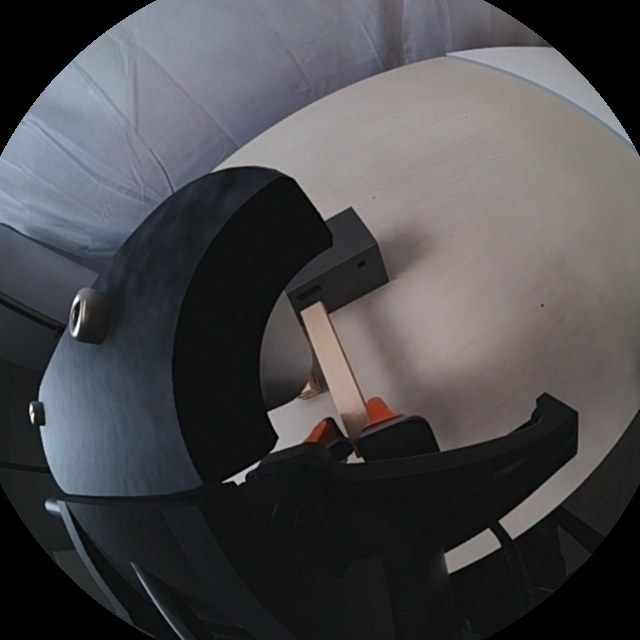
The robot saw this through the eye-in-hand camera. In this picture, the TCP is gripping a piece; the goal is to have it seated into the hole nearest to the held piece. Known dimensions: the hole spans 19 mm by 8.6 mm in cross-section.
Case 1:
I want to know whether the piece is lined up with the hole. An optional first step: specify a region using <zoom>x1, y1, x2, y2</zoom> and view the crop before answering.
<zoom>240, 250, 380, 390</zoom>
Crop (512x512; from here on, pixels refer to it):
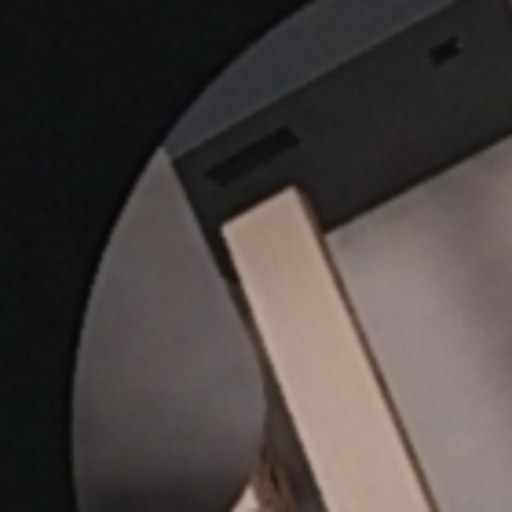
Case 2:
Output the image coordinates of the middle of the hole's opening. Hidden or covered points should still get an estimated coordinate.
[252, 157]
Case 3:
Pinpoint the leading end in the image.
[263, 210]
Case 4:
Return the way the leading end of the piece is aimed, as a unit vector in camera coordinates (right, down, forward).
[-0.34, -0.84, 0.43]
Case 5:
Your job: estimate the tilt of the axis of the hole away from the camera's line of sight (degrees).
57
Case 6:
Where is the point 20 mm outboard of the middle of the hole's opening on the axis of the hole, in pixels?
[286, 242]
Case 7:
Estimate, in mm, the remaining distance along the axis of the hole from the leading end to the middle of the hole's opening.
8.2 mm
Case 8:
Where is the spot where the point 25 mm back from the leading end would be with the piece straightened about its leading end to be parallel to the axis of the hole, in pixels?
[306, 319]
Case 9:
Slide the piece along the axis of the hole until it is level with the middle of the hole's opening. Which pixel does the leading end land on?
[250, 177]
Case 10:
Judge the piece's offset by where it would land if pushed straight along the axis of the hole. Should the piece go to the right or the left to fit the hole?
It should go to the right.
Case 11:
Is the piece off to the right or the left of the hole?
It's off to the left.
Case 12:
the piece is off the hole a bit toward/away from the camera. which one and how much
away, 6.5 mm
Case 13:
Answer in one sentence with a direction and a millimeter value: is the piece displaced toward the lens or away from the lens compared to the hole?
It is displaced 6.5 mm away from the lens.
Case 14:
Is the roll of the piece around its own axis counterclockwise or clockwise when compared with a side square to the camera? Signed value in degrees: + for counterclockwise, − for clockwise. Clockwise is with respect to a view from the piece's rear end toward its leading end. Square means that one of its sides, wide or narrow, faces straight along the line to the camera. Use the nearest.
16
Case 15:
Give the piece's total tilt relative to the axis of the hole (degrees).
1
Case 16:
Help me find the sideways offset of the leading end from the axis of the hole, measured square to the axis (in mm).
6.8
